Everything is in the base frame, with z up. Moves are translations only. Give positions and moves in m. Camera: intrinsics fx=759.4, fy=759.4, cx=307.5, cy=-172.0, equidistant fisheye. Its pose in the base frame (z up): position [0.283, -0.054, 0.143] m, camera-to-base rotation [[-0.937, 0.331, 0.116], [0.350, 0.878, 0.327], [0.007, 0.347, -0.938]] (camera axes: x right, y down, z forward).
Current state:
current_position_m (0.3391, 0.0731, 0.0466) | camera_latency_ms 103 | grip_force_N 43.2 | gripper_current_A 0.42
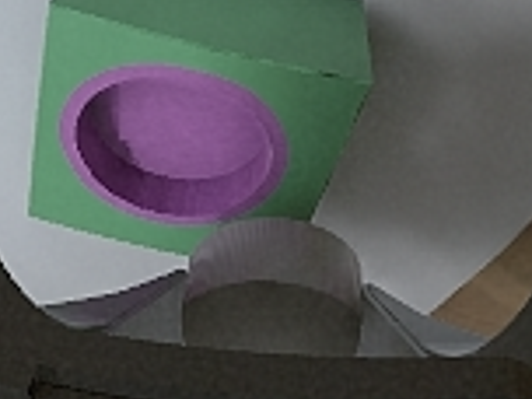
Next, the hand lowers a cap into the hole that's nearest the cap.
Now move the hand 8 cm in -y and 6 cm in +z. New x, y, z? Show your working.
Now at (0.3391, 0.0731, 0.0466)
Move by (0.0000, -0.0800, 0.0600)
x: 0.3391 + 0.0000 = 0.3391
y: 0.0731 - 0.0800 = -0.0069
z: 0.0466 + 0.0600 = 0.1066
Answer: (0.3391, -0.0069, 0.1066)
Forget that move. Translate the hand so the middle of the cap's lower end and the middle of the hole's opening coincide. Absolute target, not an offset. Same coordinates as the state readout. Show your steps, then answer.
Now at (0.3391, 0.0731, 0.0466)
Move by (0.0094, -0.0346, -0.0092)
x: 0.3391 + 0.0094 = 0.3485
y: 0.0731 - 0.0346 = 0.0385
z: 0.0466 - 0.0092 = 0.0374
Answer: (0.3485, 0.0385, 0.0374)
